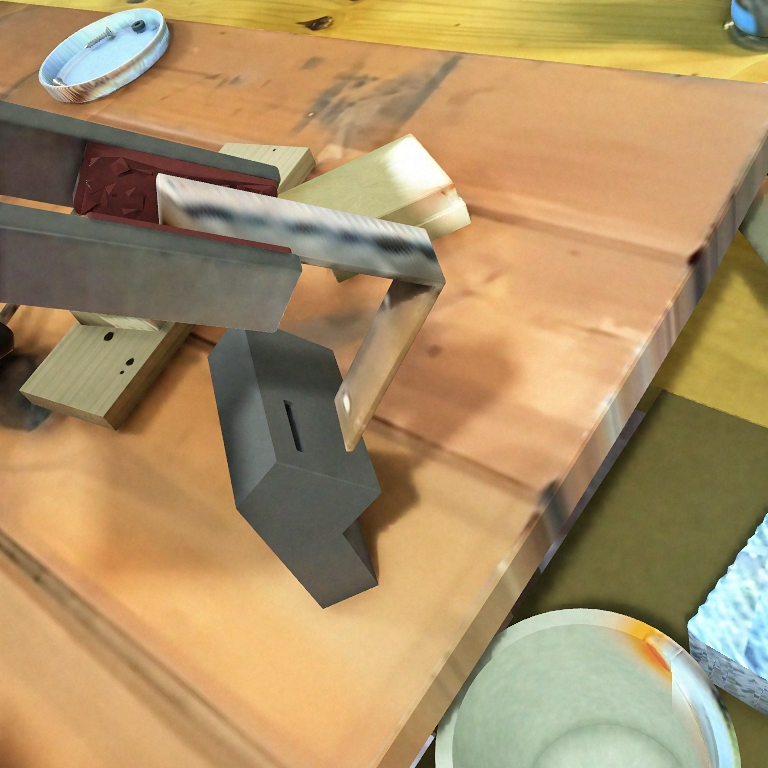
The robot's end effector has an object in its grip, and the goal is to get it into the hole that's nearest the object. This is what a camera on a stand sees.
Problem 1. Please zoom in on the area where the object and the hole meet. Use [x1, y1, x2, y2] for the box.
[170, 240, 540, 610]
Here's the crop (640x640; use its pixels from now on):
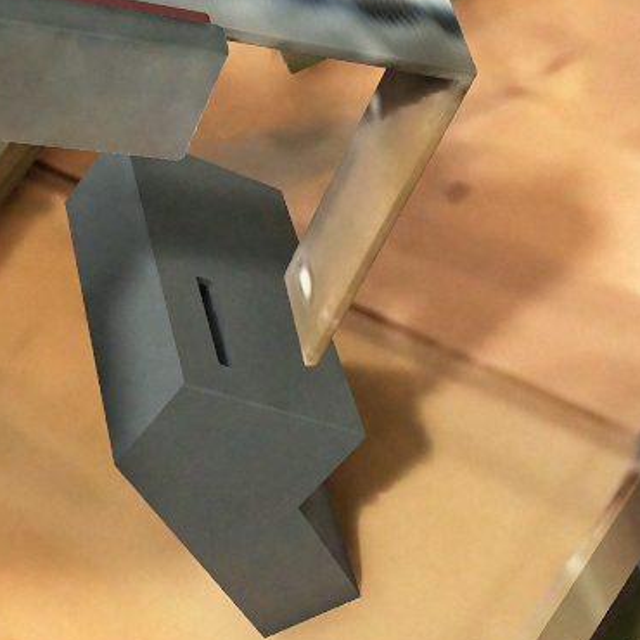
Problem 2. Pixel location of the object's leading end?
[299, 320]
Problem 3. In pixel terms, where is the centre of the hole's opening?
[216, 321]
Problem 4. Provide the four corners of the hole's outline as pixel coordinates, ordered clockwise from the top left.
[195, 275], [214, 281], [238, 370], [219, 364]
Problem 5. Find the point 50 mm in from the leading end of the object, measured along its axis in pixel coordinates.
[427, 99]
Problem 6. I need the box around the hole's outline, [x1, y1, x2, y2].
[195, 275, 238, 370]
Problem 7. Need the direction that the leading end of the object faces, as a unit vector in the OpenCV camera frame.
[-0.39, 0.65, 0.65]
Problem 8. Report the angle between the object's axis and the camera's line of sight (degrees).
45.5 degrees
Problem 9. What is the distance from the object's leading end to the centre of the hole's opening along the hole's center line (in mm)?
10 mm
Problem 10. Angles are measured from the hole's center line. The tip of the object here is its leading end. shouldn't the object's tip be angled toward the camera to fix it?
yes
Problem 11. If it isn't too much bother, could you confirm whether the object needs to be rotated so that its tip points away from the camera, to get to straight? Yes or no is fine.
No
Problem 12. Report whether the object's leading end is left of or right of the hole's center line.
right
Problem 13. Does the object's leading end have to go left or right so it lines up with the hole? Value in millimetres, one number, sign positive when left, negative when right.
+10
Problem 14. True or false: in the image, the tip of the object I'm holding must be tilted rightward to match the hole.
False
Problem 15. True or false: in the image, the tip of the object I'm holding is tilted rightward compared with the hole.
True
